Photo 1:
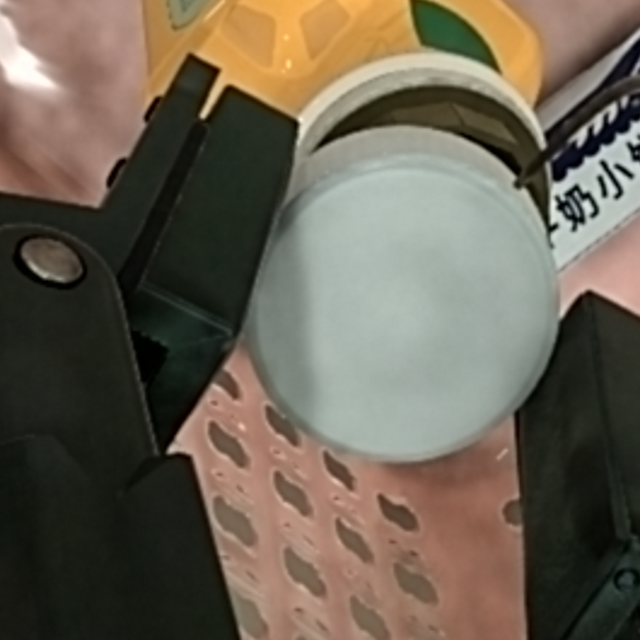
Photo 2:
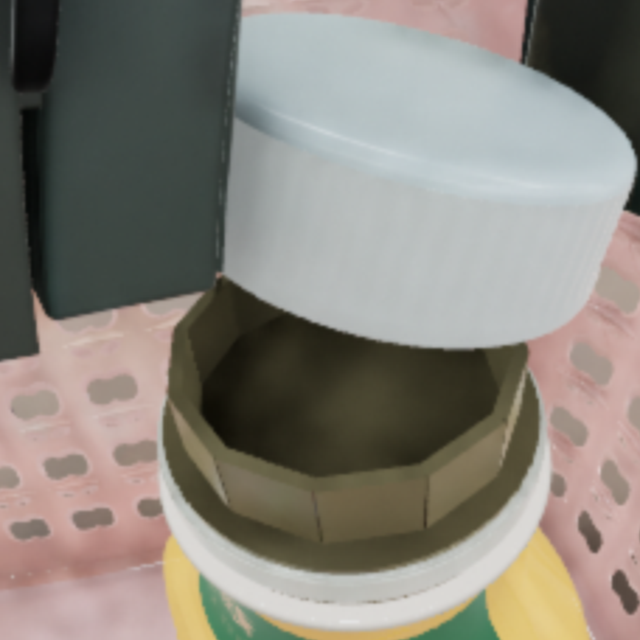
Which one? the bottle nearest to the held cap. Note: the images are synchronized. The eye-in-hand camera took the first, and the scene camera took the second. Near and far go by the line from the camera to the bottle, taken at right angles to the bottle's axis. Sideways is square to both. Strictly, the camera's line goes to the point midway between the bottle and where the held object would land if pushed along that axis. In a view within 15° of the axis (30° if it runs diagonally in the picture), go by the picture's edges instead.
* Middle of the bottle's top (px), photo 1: (438, 237)
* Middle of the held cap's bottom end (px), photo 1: (398, 275)
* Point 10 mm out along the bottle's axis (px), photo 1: (458, 274)
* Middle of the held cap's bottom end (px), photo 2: (386, 209)
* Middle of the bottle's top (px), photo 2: (344, 340)
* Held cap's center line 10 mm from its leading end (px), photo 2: (415, 106)
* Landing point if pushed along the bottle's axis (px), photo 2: (388, 292)
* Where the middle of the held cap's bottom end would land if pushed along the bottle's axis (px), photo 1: (382, 239)

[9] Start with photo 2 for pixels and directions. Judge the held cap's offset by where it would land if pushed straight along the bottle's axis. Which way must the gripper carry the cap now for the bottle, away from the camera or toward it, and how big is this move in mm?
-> Toward the camera, 6.5 mm.

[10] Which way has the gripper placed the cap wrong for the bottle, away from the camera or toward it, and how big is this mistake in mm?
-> Away from the camera, 6.5 mm.

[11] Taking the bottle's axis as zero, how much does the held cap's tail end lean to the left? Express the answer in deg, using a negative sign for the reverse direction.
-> -14

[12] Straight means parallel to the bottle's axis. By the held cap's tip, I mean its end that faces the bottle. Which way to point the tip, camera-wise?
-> Away from the camera.

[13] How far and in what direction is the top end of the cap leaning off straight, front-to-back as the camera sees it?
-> 4° away from the camera

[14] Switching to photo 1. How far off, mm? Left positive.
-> 6.8 mm

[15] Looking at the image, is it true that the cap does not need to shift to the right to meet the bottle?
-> No
